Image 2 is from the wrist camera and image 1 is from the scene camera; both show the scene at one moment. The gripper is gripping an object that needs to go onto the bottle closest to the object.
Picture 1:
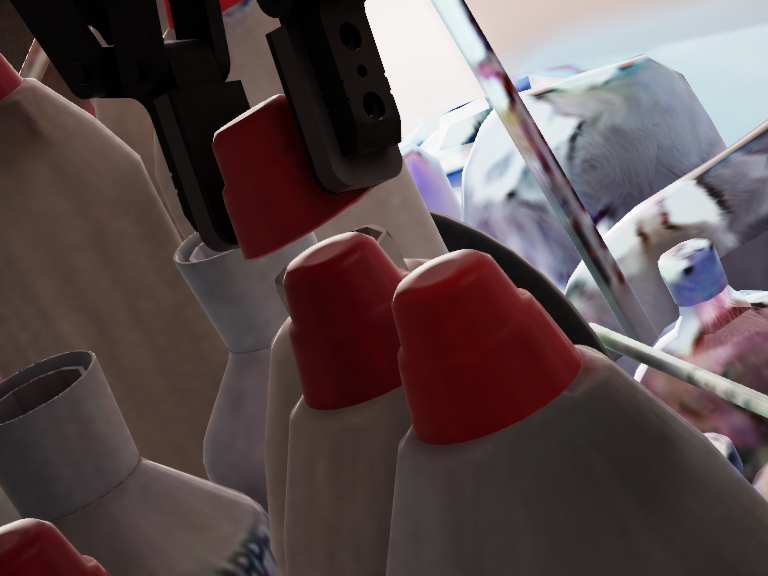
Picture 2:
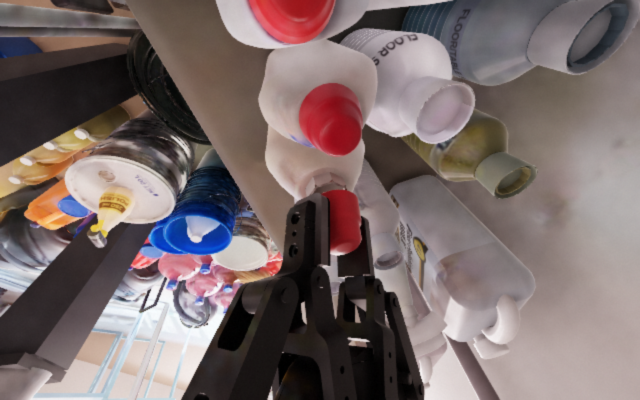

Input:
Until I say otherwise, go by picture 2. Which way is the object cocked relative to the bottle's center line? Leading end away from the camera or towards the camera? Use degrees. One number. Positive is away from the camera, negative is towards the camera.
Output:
-10
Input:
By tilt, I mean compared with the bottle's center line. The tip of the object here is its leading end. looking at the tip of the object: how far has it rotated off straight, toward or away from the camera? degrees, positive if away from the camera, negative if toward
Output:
-10°
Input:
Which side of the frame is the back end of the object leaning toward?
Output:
Right
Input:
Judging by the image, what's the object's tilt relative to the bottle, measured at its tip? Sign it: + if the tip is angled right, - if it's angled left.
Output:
-2°
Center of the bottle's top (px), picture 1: [330, 255]
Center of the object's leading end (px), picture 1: [313, 221]
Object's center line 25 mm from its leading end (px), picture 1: [254, 126]
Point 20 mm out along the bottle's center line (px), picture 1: [292, 178]
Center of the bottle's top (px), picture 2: [328, 199]
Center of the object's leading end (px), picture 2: [331, 208]
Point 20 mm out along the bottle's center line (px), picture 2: [334, 220]
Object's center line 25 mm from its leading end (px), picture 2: [342, 242]
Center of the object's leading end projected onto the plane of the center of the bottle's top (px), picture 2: [328, 199]
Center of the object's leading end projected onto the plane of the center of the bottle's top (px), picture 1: [330, 256]
